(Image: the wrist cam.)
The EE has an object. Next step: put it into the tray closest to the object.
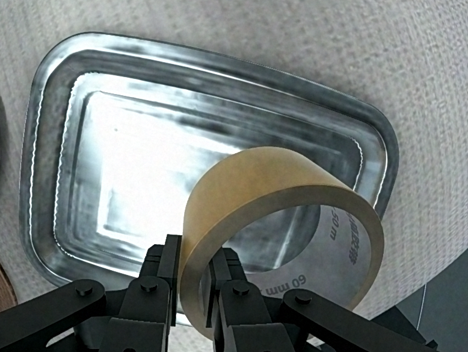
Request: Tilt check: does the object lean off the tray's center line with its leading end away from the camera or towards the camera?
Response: Towards
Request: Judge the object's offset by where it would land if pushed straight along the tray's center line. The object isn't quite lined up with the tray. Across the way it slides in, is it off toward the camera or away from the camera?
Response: away
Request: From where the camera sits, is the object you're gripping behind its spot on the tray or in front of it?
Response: Behind
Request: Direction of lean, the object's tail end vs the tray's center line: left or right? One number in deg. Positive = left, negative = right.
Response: -1
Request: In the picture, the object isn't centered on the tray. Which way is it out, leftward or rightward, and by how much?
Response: Rightward, 34 mm
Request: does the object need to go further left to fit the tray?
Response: yes
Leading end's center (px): (261, 223)
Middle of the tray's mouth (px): (200, 213)
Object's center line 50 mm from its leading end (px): (287, 278)
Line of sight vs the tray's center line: 20 degrees
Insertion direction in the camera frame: [0.02, -0.17, 0.98]
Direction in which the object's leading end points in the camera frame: [-0.03, -0.29, 0.96]
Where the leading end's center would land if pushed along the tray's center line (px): (258, 217)
